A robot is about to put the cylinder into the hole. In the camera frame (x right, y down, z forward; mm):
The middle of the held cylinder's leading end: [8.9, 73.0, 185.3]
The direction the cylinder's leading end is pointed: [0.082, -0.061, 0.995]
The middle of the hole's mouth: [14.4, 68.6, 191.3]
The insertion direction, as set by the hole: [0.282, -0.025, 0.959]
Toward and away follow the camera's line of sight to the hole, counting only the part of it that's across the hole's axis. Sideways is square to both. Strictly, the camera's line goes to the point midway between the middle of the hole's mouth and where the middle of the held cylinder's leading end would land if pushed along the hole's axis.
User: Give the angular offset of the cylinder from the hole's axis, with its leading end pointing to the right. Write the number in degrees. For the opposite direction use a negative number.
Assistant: -11
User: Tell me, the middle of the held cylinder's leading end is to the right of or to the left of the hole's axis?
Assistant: Left
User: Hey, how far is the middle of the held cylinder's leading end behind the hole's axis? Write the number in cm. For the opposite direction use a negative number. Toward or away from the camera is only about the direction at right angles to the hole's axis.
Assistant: 0.54
